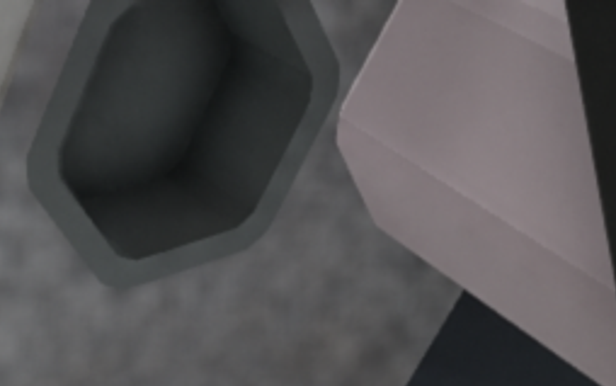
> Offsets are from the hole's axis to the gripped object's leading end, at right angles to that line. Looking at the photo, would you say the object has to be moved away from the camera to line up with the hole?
No

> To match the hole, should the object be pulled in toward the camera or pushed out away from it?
Pulled in

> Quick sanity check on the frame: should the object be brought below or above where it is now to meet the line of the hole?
Below

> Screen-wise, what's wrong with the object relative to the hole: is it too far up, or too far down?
It's too far up on the screen.

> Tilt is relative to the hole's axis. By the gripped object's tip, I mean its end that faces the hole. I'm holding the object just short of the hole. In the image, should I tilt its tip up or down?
Down
